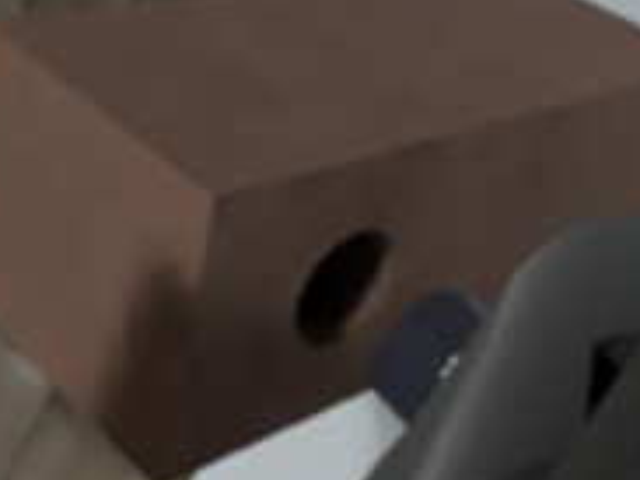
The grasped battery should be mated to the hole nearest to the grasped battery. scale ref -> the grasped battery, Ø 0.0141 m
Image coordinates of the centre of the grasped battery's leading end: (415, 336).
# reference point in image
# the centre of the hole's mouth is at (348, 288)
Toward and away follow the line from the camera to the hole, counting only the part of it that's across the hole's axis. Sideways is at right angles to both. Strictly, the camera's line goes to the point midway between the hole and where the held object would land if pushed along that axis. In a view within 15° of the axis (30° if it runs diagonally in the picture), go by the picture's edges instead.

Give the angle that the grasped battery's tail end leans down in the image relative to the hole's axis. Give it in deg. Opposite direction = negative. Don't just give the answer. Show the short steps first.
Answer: Leading end at (415, 336)
10 mm back along its center line: (475, 397)
If it were straight, that would be at (480, 385)
The difference has a component of 12.6 px down in the image
At about 9.98 px/mm, that's 12.6 / 9.98 = 1.3 mm
Its tail end leans asin(1.3 / 10) = 7° that way, so its leading end points up in the image
Answer: 7
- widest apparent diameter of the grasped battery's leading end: 135 px
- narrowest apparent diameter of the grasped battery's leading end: 57 px
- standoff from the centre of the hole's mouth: 10.8 mm
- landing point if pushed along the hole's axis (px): (351, 287)
